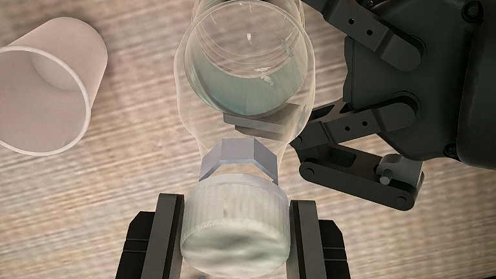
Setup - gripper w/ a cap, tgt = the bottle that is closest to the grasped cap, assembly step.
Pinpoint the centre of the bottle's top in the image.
x=239, y=193
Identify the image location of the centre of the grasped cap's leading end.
x=236, y=204
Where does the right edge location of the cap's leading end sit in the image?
x=288, y=206
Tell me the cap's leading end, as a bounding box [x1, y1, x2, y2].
[184, 172, 288, 232]
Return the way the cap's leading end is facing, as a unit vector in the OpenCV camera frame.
[0.02, -0.75, 0.66]
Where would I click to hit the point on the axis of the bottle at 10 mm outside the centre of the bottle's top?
x=238, y=212
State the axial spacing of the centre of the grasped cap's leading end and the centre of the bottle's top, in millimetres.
6.1
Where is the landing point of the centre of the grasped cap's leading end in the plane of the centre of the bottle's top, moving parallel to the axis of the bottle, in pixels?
x=237, y=193
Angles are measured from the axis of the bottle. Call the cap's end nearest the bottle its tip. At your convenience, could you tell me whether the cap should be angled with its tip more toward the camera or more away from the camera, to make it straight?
Away
